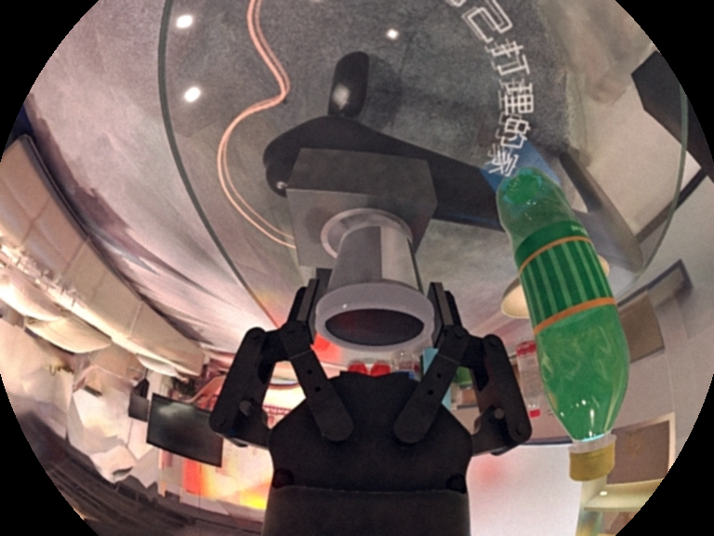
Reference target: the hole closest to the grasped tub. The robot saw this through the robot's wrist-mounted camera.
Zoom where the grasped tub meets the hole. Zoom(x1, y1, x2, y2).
zoom(220, 160, 450, 390)
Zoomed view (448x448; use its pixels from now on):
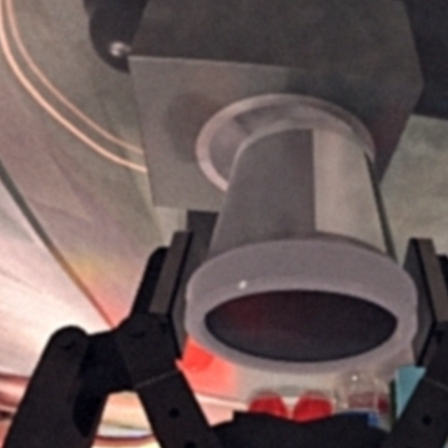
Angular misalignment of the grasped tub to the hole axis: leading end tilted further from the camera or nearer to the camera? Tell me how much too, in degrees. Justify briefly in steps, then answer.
Leading end at (303, 166)
50 mm back along its center line: (302, 283)
If it were straight, that would be at (302, 290)
The difference has a component of 6.2 px nearer to the camera
At about 1.26 px/mm, that's 6.2 / 1.26 = 4.9 mm
Its back end leans asin(4.9 / 50) = 6° that way, so its leading end points further from the camera
Final answer: further, 6 degrees
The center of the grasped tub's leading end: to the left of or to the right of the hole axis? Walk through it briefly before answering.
Leading end at (303, 166), hole at (285, 158)
Gap along the axis ≈ 7.0 mm
Pushed straight in, it lands at (303, 152)
Its miss has a component of 18.4 px to the right
Scale that way ≈ 2.59 px/mm
Offset = 18.4 / 2.59 = 7.1 mm
Final answer: right
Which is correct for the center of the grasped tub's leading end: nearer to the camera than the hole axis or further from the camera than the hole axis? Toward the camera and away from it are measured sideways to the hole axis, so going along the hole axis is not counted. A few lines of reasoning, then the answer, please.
Leading end at (303, 166), hole at (285, 158)
Gap along the axis ≈ 7.0 mm
Pushed straight in, it lands at (303, 152)
Its miss has a component of 6.5 px nearer to the camera
Scale that way ≈ 1.62 px/mm
Offset = 6.5 / 1.62 = 4.0 mm
Final answer: nearer
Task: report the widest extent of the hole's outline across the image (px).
154 px
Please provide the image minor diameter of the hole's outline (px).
96 px
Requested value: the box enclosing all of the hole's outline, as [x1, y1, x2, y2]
[208, 104, 362, 200]
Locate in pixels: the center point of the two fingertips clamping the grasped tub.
(302, 253)
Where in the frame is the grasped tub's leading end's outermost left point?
(236, 165)
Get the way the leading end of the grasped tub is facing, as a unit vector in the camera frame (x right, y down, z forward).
[0.06, -0.79, 0.61]
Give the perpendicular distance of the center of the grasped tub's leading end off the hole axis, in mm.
8.2 mm
